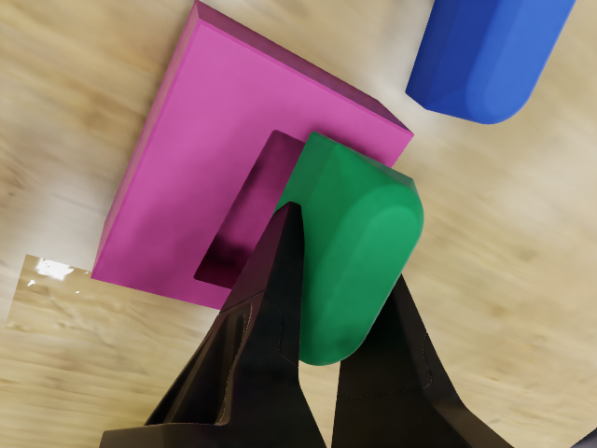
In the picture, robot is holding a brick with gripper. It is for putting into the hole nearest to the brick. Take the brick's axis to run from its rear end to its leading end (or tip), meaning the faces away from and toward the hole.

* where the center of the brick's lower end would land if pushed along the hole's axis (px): x=303, y=217
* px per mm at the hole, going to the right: 2.7
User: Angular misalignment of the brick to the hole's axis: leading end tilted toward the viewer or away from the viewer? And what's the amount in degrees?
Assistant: away, 8°
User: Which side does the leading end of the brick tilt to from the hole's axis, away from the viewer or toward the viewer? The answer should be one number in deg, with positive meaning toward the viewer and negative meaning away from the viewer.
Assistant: -8
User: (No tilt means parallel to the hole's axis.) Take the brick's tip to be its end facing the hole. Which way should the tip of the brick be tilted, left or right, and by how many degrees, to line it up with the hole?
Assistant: Right, 12 degrees
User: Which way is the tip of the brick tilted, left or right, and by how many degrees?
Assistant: Left, 12 degrees
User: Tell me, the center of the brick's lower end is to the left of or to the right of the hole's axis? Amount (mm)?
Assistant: right, 11.8 mm
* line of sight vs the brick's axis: 33°
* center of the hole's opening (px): x=271, y=224
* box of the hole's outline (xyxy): [192, 128, 357, 299]
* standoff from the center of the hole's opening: 9.5 mm
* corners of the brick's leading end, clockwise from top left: x=311, y=129, x=384, y=164, x=306, y=317, x=232, y=299
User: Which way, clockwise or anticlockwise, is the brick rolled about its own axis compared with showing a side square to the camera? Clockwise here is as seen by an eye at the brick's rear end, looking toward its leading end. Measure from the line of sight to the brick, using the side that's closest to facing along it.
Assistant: anticlockwise
